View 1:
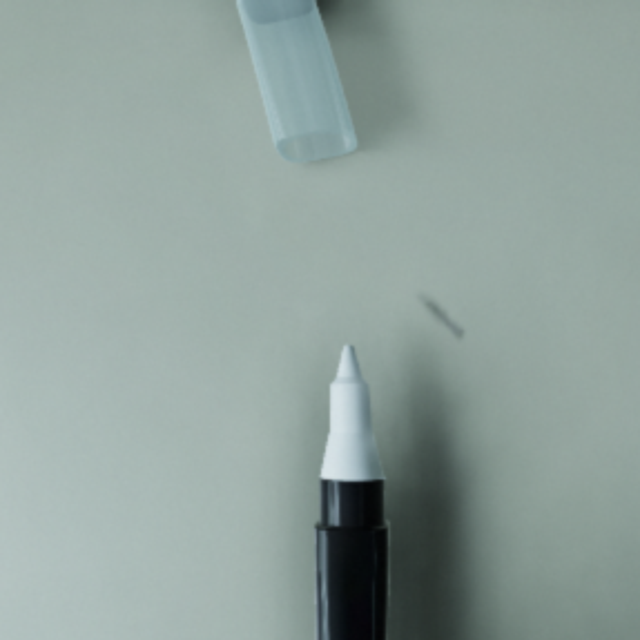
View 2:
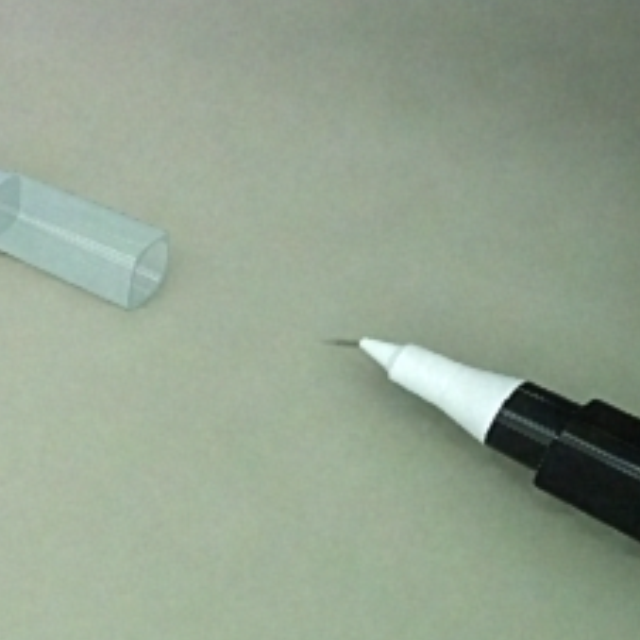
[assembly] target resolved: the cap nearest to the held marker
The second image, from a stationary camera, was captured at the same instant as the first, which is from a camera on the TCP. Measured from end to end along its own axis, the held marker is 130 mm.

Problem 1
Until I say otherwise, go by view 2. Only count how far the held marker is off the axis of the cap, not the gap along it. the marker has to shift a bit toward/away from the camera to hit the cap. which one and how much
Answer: away, 3.2 mm
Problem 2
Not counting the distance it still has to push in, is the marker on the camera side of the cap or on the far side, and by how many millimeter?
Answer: On the camera side, 3.2 mm.
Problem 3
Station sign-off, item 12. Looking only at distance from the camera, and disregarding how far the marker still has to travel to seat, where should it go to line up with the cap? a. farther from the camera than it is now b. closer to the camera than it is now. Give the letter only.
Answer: a
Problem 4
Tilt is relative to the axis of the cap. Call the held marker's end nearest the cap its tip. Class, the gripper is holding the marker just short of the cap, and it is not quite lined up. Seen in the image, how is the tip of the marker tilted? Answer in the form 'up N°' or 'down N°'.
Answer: up 4.0°
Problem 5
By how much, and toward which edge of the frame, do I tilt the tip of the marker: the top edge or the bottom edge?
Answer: 4.0° toward the bottom edge
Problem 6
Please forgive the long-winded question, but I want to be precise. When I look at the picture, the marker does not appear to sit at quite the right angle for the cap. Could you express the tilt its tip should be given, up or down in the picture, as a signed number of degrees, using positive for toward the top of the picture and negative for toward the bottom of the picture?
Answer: -4.0°
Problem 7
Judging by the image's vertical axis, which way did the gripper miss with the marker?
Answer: Up
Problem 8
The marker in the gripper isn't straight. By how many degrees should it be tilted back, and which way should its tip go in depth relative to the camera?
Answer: 7.1°, tip toward the camera
